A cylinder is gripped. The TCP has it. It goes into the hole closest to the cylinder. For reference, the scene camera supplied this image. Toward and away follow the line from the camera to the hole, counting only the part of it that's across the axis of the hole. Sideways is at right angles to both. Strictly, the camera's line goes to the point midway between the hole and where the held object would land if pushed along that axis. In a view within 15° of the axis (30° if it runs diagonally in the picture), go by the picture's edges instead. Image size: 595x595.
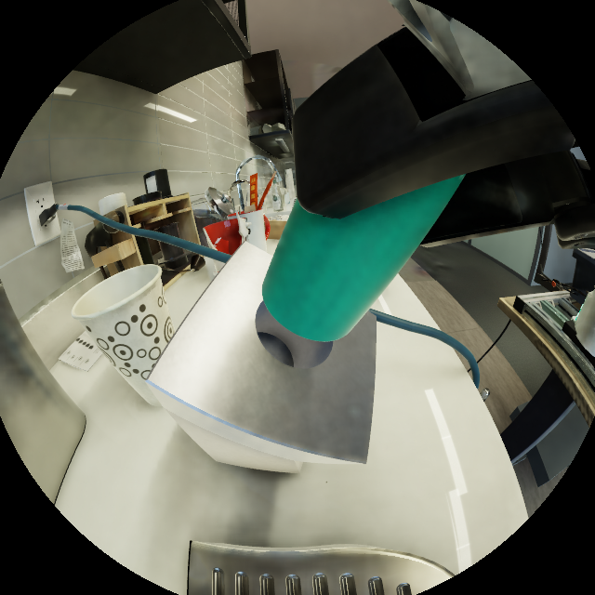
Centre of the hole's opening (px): (297, 327)
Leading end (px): (309, 300)
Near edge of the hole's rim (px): (271, 355)
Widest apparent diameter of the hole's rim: 86 px
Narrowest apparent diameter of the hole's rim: 67 px
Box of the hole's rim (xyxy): [255, 291, 333, 368]
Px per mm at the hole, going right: 2.7
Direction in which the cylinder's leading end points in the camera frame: [-0.36, 0.69, 0.63]
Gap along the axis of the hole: 18.9 mm
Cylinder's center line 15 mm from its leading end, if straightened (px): (338, 267)
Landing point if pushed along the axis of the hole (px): (284, 329)

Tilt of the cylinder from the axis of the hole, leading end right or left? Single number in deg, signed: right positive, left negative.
+9

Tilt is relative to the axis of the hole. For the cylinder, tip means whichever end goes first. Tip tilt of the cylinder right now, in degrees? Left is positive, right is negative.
-9°

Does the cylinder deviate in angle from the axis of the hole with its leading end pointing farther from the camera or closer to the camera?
Closer

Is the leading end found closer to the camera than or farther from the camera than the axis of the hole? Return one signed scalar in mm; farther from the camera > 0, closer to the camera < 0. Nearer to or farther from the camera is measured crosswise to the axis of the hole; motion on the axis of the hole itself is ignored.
-4.9
